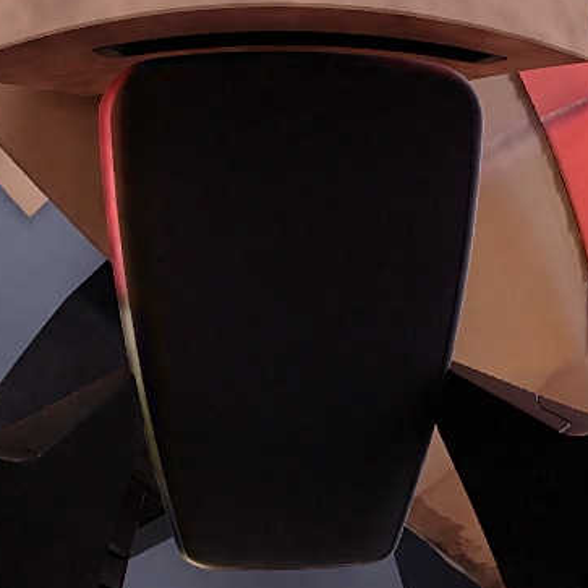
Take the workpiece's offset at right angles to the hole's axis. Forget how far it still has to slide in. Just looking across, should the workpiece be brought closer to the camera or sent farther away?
farther away
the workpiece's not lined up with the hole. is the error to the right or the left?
to the left
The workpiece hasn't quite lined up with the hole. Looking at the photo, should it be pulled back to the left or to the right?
It should be pulled back to the right.
